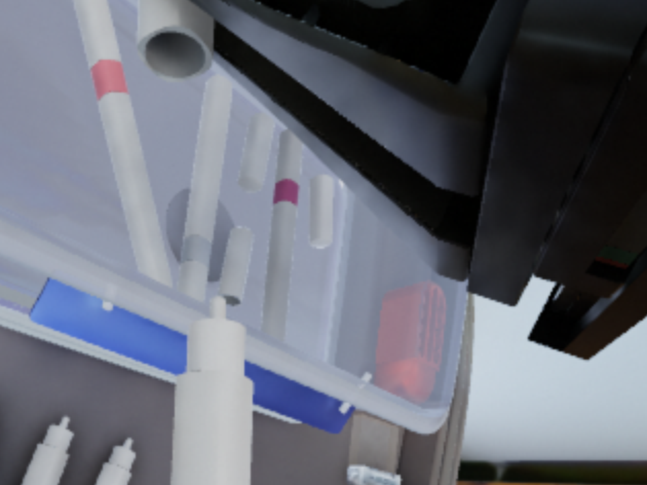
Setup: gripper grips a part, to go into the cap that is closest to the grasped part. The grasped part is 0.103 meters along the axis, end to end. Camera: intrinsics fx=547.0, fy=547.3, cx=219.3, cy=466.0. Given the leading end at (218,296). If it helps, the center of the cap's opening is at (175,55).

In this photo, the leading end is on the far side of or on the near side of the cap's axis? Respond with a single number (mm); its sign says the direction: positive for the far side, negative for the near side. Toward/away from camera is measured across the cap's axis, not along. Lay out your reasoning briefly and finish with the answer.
Leading end at (218,296), cap at (175,55)
Gap along the axis ≈ 43.6 mm
Pushed straight in, it lands at (226,56)
Its miss has a component of 3.9 px to the near side
Scale that way ≈ 4.14 px/mm
Offset = 3.9 / 4.14 = 0.9 mm
So: -0.9

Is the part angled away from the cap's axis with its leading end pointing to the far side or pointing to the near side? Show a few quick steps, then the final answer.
If it were straight, the part would be seen about 72° from end-on
It's seen about 66° from end-on
Its tail end leans 72 - 66 = 6° to the near side, so its leading end points to the far side
So: far side

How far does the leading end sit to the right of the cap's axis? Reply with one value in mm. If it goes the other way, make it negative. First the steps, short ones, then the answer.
Leading end at (218,296), cap at (175,55)
Gap along the axis ≈ 43.6 mm
Pushed straight in, it lands at (226,56)
Its miss has a component of 51.6 px right
Scale that way ≈ 5.52 px/mm
Offset = 51.6 / 5.52 = 9.3 mm
So: 9.3
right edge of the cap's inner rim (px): (205,58)
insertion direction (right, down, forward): [0.04, -1.00, 0.01]
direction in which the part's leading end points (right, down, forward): [0.04, -0.99, 0.12]
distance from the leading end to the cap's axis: 9.4 mm
